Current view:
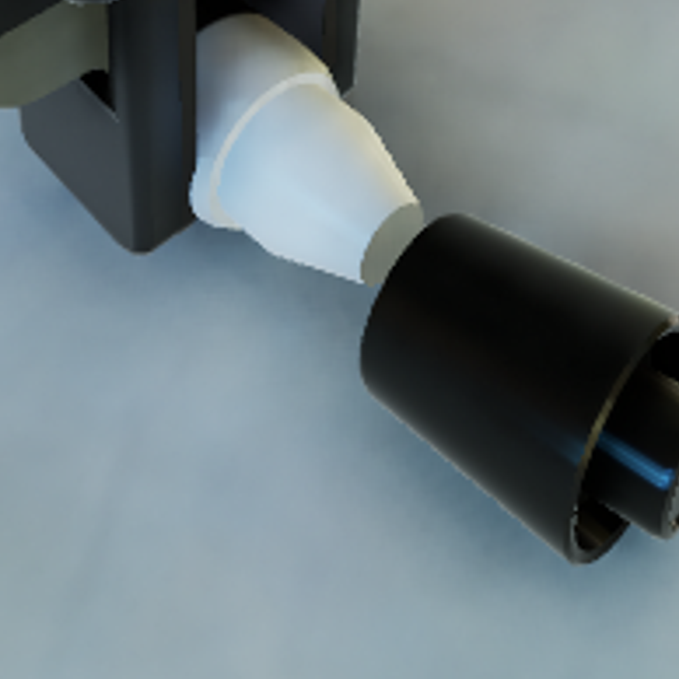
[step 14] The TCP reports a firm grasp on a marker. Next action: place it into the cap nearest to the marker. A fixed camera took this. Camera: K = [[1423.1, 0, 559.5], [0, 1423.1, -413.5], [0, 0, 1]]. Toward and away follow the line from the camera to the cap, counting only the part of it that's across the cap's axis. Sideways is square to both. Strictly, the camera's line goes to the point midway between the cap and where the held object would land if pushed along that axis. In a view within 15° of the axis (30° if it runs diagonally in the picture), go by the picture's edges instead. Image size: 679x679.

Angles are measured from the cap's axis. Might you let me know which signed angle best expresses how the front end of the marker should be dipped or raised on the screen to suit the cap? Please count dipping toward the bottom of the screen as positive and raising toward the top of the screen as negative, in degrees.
-6°

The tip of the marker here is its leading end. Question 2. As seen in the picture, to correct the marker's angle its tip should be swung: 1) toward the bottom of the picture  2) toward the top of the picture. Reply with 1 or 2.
2

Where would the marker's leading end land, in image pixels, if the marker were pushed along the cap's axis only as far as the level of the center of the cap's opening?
(438, 272)

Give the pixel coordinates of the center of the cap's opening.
(420, 301)

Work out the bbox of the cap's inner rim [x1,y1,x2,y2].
[364, 220, 471, 385]

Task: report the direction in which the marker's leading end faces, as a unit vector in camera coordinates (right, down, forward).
[0.76, 0.30, -0.57]

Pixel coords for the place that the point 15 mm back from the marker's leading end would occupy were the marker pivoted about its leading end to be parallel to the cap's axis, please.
(275, 171)

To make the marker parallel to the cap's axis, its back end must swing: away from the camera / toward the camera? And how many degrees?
toward, 1°

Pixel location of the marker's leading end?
(392, 244)

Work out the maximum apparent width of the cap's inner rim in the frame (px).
183 px

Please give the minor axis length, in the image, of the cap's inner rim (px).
72 px

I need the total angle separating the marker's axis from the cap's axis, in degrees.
6°
